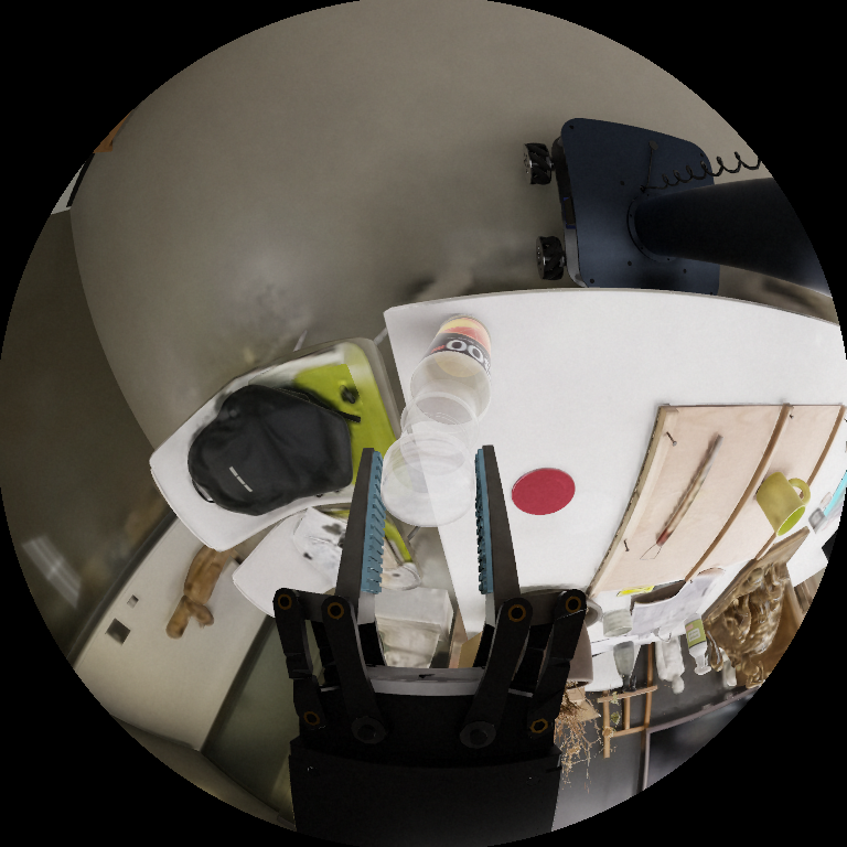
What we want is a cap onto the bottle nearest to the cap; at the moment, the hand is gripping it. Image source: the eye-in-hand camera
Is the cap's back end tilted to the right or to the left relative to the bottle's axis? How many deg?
Right, 10°
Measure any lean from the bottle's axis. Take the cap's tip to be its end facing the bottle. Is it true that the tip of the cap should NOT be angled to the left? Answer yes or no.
yes
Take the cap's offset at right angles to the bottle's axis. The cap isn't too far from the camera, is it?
Yes, it is.
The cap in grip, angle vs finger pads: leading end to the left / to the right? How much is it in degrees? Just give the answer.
Left, 1°
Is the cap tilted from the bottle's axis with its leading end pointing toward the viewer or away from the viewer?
Away
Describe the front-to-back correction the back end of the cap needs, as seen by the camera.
Leaning away from the camera
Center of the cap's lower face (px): [428, 467]
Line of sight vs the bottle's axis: 38°
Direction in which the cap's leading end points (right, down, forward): [0.02, -0.52, 0.85]
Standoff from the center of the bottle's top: 10.0 mm
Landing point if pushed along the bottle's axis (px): [432, 454]
